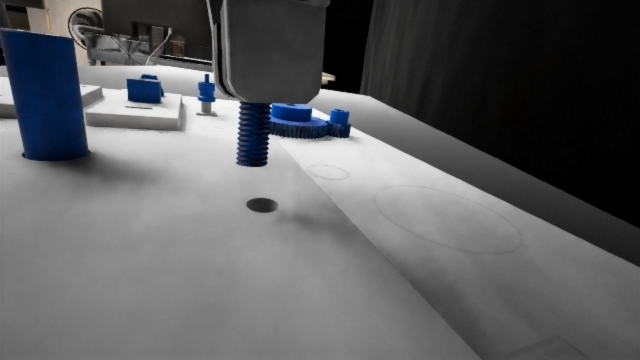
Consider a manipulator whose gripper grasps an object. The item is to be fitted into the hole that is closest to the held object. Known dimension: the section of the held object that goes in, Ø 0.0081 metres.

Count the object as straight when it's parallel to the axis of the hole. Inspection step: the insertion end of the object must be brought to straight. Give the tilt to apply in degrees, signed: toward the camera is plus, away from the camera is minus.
-7°
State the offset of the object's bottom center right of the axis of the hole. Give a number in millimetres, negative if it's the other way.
-3.8
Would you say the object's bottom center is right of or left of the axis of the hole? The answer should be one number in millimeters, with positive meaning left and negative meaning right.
+3.8
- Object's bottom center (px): (251, 163)
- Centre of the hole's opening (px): (263, 204)
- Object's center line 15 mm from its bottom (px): (255, 105)
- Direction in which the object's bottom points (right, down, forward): [-0.12, 0.97, 0.23]
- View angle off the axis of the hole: 64 degrees
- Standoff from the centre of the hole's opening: 12.0 mm
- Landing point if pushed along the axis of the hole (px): (249, 204)
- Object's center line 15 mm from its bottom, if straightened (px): (255, 106)
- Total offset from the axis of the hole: 3.9 mm
